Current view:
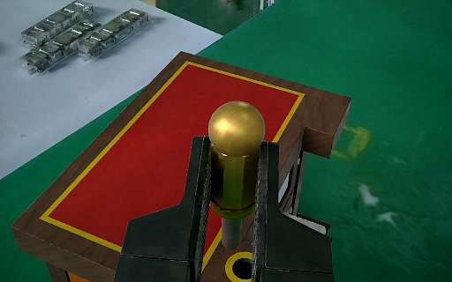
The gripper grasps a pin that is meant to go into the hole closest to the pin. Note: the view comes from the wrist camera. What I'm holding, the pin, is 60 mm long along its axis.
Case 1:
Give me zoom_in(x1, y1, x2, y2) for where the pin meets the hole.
zoom_in(160, 122, 320, 282)
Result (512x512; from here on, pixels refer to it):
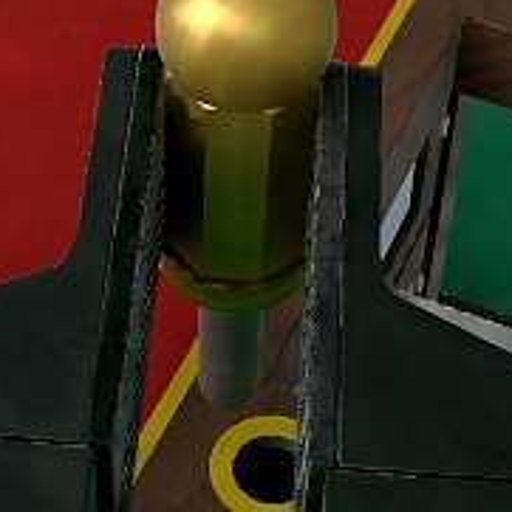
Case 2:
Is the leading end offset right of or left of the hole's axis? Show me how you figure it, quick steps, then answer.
Leading end at [227, 394], hole at [273, 468]
Gap along the axis ≈ 7.4 mm
Pushed straight in, it lands at [225, 438]
Its miss has a component of 49.7 px left
Scale that way ≈ 9.84 px/mm
Offset = 49.7 / 9.84 = 5.1 mm
=> left
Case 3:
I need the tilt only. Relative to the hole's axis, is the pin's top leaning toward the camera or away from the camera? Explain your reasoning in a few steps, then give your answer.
Leading end at [227, 394]
50 mm back along its center line: [245, 52]
If it were straight, that would be at [243, 14]
The difference has a component of 35.4 px toward the camera
At about 8.31 px/mm, that's 35.4 / 8.31 = 4.3 mm
Its top leans asin(4.3 / 50) = 5° that way, so its leading end points away from the camera
=> toward
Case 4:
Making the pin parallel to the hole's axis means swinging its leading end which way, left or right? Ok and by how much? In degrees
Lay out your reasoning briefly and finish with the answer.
Leading end at [227, 394]
50 mm back along its center line: [245, 52]
If it were straight, that would be at [243, 14]
The difference has a component of 4.0 px right
At about 12.69 px/mm, that's 4.0 / 12.69 = 0.3 mm
Its top leans asin(0.3 / 50) = 0° that way
=> 0°
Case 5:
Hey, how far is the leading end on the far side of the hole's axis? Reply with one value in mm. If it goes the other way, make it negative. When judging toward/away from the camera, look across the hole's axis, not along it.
3.3
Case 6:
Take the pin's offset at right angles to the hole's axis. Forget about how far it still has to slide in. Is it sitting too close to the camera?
No
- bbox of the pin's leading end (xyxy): [202, 373, 252, 416]
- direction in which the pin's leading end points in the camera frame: [-0.02, 0.68, 0.73]
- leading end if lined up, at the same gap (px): [276, 425]
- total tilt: 5°
